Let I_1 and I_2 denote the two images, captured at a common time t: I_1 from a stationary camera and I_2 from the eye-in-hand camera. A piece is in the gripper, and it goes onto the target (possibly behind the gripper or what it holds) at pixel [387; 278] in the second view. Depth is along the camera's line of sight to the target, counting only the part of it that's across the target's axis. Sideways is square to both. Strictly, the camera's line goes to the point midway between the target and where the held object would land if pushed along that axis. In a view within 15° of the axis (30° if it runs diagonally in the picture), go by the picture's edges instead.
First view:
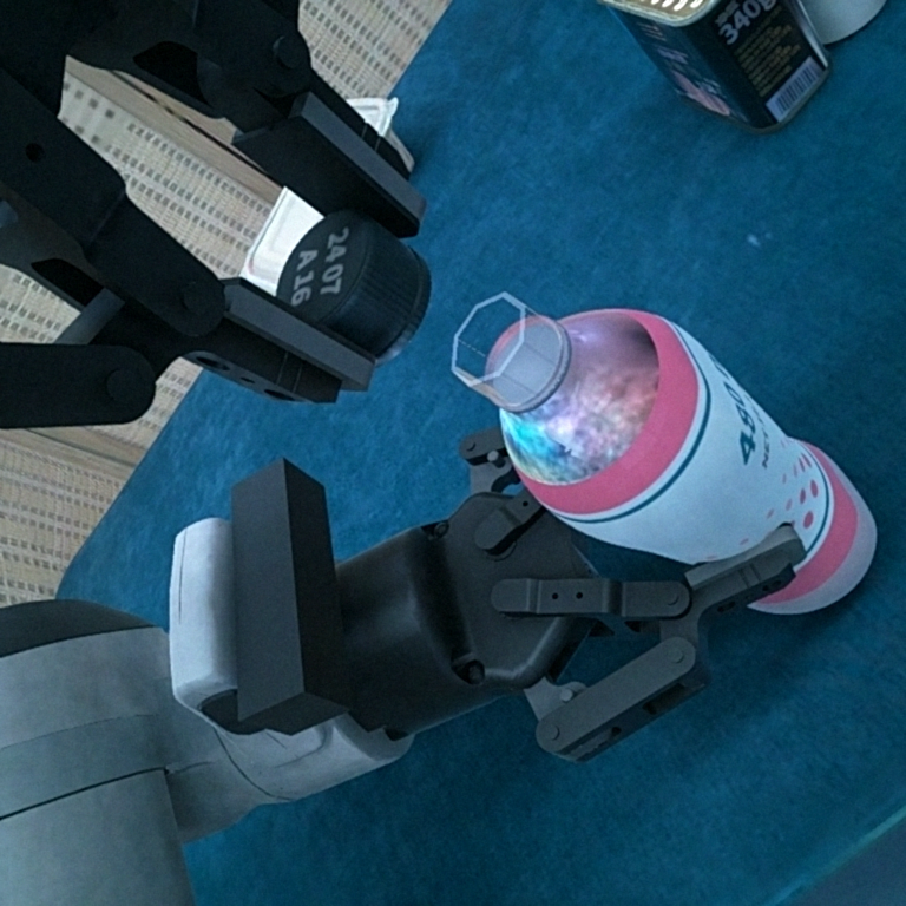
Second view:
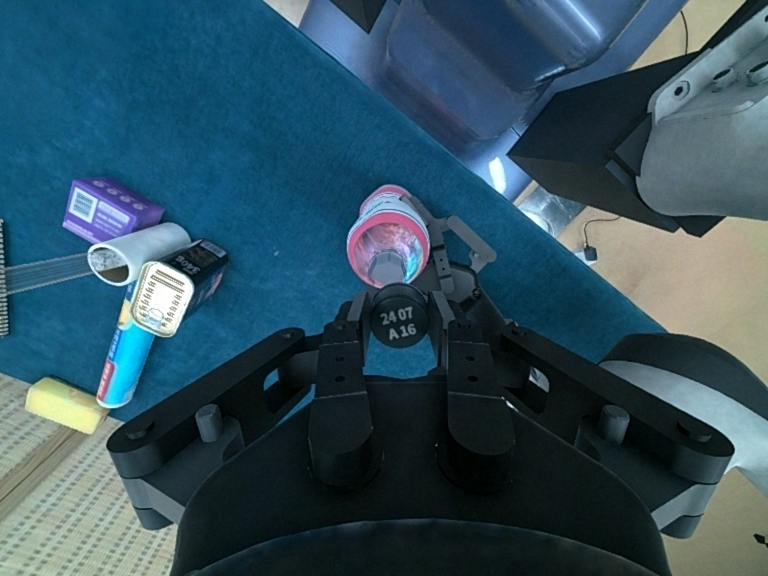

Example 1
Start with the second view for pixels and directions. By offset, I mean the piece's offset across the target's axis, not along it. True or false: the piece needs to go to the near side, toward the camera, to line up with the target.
True
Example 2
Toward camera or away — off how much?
4.5 mm away from the camera.
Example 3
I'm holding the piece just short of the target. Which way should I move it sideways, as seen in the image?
Left.
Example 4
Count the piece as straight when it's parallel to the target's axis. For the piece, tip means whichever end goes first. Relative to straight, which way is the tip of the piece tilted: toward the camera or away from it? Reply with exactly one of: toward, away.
away
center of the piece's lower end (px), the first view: [379, 310]
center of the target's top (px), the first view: [486, 338]
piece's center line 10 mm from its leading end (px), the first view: [348, 289]
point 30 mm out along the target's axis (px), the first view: [399, 282]
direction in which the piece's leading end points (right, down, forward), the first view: [0.60, 0.33, 0.73]
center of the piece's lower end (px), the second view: [398, 308]
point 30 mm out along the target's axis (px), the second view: [387, 301]
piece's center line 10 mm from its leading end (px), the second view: [399, 316]
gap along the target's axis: 30.0 mm
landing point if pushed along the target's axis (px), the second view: [397, 284]
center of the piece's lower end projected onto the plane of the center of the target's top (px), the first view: [467, 363]
